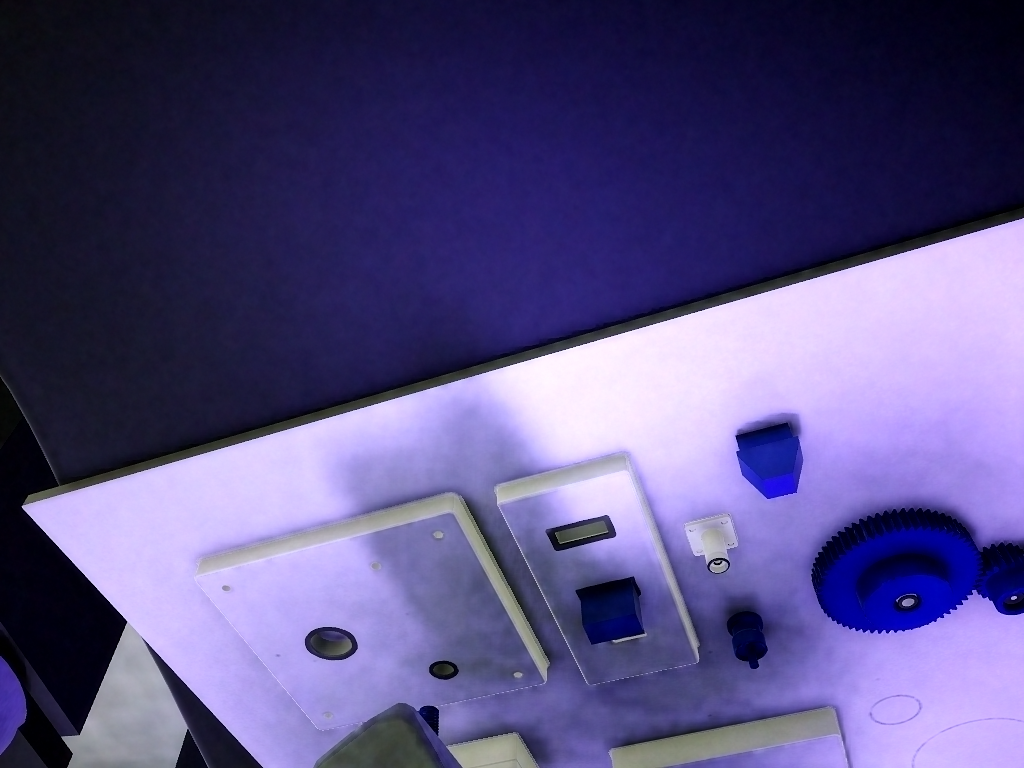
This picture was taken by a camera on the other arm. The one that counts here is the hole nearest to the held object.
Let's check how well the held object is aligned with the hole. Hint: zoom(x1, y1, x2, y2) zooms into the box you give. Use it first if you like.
zoom(380, 650, 480, 750)
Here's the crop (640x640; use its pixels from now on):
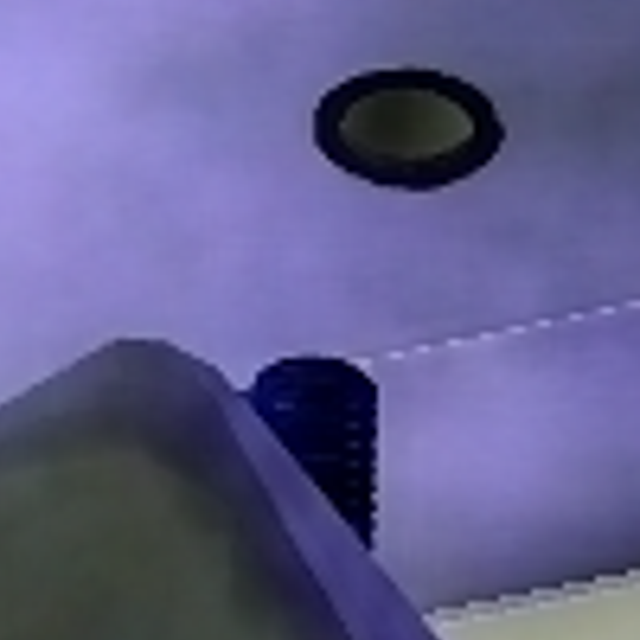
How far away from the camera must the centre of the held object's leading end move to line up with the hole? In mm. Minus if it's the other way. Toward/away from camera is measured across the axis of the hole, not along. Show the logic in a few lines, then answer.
Leading end at (315, 386), hole at (407, 129)
Gap along the axis ≈ 18.1 mm
Pushed straight in, it lands at (335, 147)
Its miss has a component of 22.5 px farther from the camera
Scale that way ≈ 9.2 px/mm
Offset = 22.5 / 9.2 = 2.4 mm
Answer: -2.4
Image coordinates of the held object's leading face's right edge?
(379, 387)
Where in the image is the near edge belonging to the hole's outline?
(410, 88)
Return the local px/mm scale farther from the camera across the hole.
9.2
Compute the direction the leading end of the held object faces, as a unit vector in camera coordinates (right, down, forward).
[-0.03, -0.65, 0.76]
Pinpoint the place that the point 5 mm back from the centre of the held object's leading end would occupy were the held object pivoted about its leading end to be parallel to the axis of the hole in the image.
(309, 455)
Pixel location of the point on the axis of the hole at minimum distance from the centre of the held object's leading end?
(389, 368)
